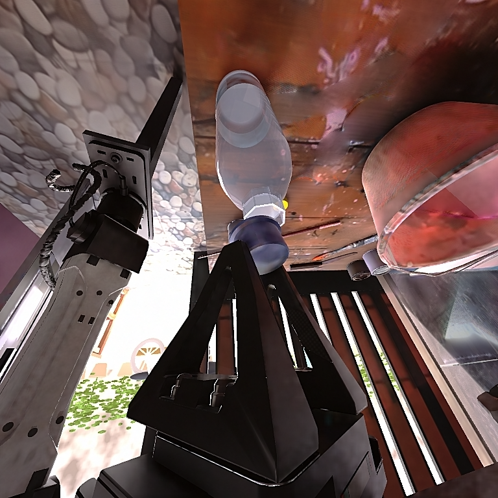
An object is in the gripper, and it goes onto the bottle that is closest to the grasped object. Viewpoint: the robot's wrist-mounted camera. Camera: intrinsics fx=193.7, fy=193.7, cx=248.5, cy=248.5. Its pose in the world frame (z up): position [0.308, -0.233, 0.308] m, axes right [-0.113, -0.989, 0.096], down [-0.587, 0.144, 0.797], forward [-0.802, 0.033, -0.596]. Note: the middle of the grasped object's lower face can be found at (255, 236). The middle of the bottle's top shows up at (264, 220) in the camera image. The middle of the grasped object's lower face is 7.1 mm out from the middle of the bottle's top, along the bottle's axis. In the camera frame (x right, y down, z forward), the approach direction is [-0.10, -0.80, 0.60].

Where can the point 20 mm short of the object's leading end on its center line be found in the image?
(264, 260)

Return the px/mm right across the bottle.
1.6

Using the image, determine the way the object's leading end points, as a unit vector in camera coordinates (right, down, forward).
[-0.25, -0.74, 0.62]

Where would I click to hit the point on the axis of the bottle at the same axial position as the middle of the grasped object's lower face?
(266, 228)

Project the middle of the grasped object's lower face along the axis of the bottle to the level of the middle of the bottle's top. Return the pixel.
(254, 227)

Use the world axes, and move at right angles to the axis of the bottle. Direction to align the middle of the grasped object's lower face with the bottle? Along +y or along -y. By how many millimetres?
-y, 7.3 mm

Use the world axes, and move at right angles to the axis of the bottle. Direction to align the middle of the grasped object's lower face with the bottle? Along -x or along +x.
+x

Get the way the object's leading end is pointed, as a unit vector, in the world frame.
[-0.04, 0.16, -0.99]

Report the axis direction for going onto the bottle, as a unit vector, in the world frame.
[0.00, 0.00, -1.00]

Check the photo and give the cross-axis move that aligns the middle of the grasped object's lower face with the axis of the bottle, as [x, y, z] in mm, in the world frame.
[5.3, -7.3, 0.0]

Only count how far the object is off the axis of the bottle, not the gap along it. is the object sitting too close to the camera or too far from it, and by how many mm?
too far from the camera, 4.9 mm

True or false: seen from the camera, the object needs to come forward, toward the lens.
True

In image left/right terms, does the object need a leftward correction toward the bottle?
No

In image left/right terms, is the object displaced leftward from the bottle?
Yes

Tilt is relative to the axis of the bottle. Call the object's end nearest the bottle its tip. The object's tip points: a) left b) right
a
